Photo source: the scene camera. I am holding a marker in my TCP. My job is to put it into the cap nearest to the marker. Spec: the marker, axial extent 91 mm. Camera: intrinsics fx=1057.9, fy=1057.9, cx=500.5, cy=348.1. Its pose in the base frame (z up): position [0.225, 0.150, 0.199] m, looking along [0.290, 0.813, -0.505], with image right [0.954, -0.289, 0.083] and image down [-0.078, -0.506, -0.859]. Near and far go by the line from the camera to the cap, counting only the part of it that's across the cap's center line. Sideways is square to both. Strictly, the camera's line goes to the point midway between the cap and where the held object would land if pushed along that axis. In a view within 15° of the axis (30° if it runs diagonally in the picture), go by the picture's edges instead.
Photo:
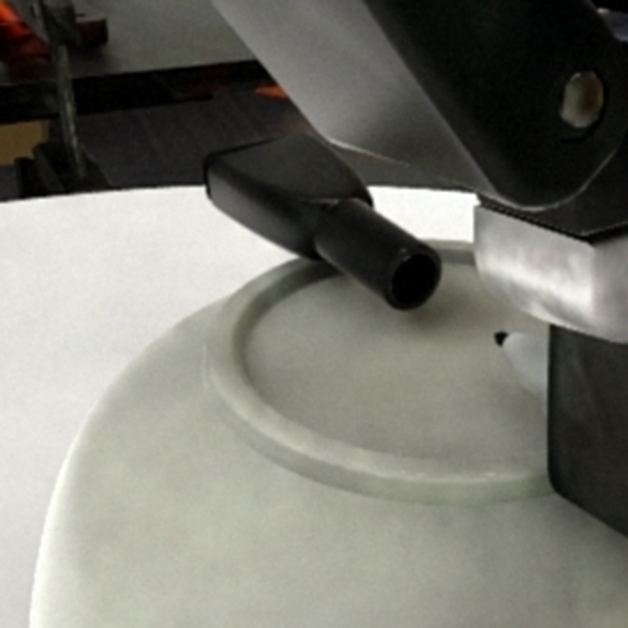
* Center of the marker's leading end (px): (493, 332)
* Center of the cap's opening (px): (414, 278)
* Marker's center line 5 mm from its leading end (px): (517, 349)
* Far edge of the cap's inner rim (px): (429, 289)
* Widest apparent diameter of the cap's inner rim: 53 px
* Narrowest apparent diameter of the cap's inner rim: 38 px
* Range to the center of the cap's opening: 14.8 cm
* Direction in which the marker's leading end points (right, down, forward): [-0.62, -0.44, 0.65]
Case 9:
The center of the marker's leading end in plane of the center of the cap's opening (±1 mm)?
No
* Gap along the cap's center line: 0.0154 m
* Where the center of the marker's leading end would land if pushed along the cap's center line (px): (425, 285)
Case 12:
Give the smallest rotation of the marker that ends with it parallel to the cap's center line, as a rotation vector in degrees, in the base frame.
[0, 0, 1]
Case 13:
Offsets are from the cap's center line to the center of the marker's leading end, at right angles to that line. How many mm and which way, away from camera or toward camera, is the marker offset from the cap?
2.5 mm away from the camera.
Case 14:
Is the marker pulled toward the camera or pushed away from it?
pushed
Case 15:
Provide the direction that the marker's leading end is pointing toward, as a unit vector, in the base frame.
[-0.37, 0.93, 0.00]
